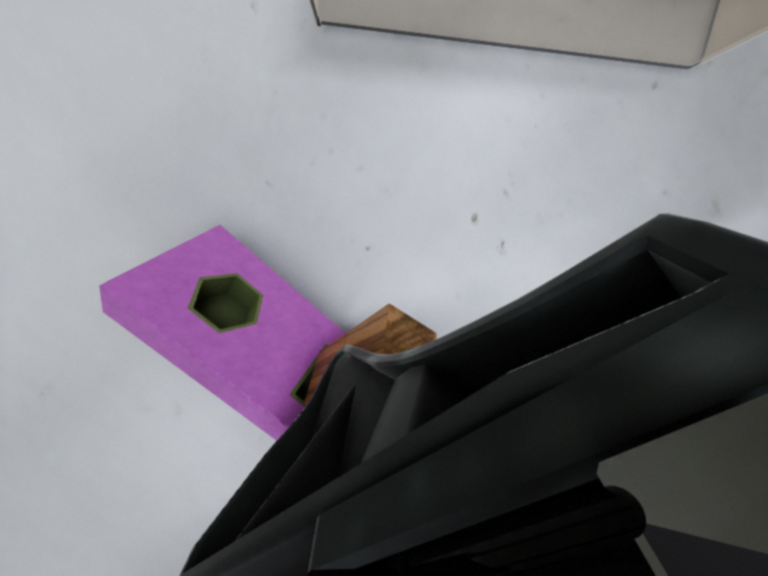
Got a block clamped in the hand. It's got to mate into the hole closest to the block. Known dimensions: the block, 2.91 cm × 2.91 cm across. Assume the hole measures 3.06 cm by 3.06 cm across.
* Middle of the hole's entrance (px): (334, 387)
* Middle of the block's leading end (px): (335, 386)
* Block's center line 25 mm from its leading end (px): (363, 372)
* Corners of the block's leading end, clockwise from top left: (319, 351), (361, 371), (352, 423), (302, 405)
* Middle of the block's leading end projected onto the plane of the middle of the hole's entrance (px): (334, 387)
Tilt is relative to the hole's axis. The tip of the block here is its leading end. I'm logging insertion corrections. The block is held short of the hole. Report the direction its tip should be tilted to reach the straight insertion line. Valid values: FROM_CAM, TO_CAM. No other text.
FROM_CAM
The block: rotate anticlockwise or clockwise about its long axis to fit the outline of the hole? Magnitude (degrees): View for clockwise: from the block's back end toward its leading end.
17° clockwise
